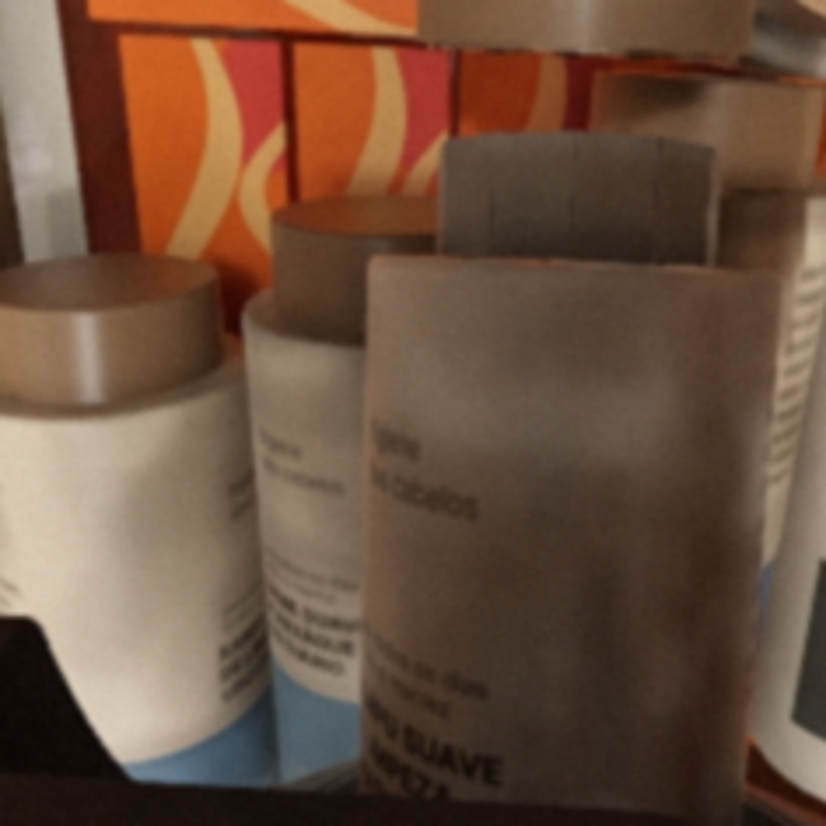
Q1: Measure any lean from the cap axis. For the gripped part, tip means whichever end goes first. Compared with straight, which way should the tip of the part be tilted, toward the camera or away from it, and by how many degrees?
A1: Toward the camera, 12°
